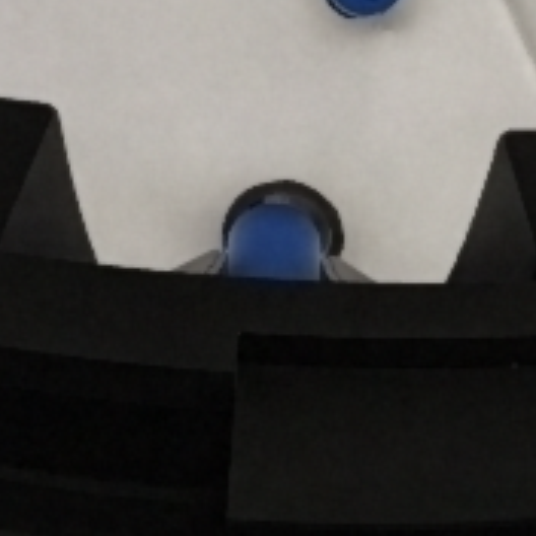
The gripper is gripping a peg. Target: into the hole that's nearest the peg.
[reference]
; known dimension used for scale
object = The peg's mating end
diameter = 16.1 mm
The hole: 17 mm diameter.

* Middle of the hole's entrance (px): [283, 238]
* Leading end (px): [274, 243]
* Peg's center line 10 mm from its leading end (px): [273, 264]
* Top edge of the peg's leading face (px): [274, 201]
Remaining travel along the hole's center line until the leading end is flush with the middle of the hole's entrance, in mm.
Hard to tell from nearly end-on: about 0 to 9 mm. A side view would settle it.
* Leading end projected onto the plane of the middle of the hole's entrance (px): [274, 239]
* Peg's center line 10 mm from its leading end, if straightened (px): [273, 252]
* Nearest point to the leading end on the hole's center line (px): [283, 242]
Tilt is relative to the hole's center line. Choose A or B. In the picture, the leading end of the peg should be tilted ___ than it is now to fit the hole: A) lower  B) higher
A
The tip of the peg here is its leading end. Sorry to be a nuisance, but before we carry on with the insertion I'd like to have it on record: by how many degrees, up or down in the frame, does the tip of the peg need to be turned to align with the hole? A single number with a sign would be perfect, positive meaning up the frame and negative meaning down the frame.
-12°
